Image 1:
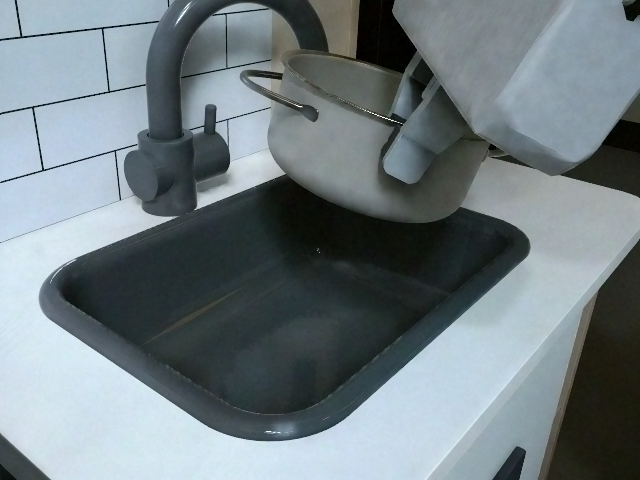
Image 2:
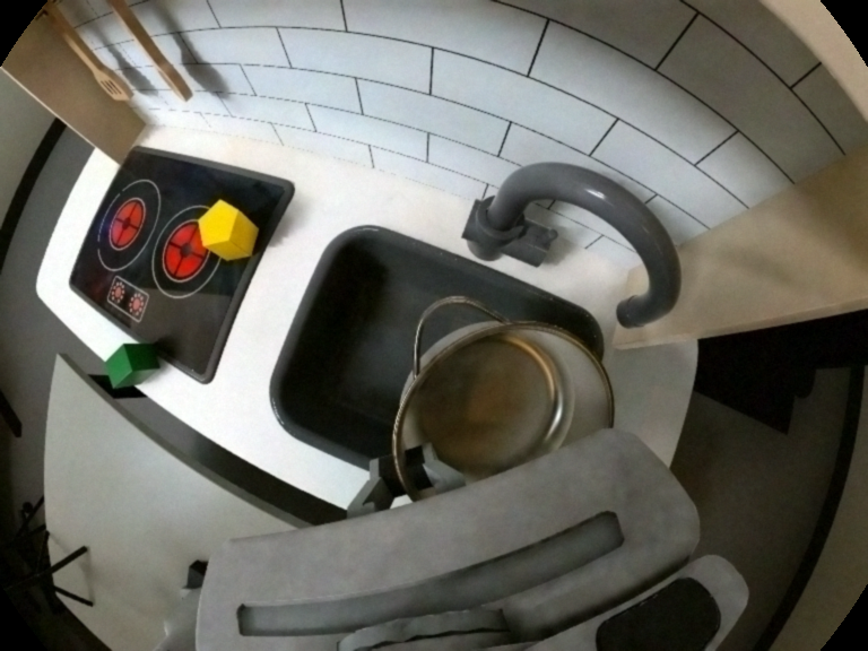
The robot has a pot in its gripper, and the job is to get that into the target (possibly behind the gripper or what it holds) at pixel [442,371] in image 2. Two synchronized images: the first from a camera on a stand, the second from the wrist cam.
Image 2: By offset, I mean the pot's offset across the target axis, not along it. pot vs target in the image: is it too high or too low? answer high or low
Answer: low

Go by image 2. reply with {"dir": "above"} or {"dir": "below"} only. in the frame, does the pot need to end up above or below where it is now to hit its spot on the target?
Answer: {"dir": "above"}

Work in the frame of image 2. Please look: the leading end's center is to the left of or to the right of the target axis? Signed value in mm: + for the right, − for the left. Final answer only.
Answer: 26.7

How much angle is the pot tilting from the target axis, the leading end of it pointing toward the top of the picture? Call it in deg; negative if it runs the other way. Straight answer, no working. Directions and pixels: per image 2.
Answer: 14
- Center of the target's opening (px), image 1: [303, 253]
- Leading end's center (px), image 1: [359, 181]
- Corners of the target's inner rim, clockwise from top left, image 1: [30, 278], [315, 163], [528, 232], [278, 439]
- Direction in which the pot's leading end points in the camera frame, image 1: [-0.30, 0.85, 0.43]
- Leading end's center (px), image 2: [487, 406]
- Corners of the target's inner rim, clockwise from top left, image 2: [348, 221], [605, 323], [535, 516], [267, 414]
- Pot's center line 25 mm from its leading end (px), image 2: [498, 421]
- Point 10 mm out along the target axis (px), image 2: [442, 371]
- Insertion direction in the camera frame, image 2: [-0.04, 0.13, 0.99]
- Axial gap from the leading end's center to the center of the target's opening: 36.3 mm
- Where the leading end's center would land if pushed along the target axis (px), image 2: [477, 401]
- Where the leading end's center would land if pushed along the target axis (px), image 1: [355, 239]

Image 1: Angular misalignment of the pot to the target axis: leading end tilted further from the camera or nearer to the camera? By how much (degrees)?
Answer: 1° nearer

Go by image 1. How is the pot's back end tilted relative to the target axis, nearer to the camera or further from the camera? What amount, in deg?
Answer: 1° further
